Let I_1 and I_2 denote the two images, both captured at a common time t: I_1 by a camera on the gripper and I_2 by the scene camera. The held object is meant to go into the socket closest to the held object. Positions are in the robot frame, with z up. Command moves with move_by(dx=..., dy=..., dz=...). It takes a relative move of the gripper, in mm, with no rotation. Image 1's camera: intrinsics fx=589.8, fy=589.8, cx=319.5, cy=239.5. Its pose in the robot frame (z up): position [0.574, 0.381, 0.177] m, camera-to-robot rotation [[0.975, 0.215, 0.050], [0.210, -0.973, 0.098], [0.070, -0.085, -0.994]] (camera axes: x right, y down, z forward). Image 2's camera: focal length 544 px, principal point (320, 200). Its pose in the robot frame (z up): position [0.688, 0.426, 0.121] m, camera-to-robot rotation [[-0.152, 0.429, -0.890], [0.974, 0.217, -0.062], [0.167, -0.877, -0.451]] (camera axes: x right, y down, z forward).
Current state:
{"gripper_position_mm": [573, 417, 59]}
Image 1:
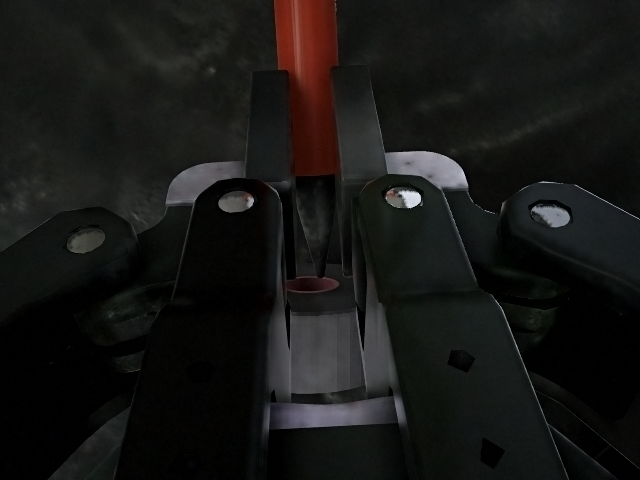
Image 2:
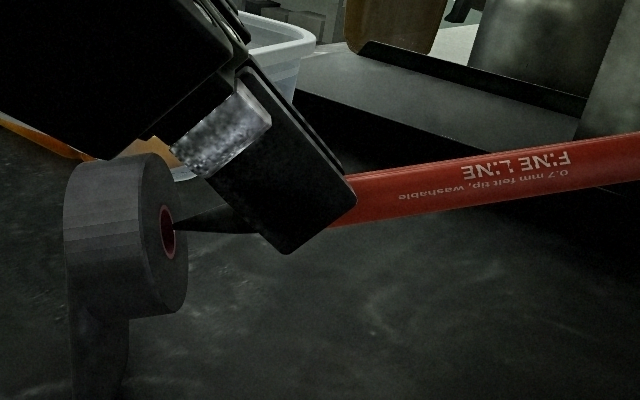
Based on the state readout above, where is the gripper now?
[573, 417, 59]
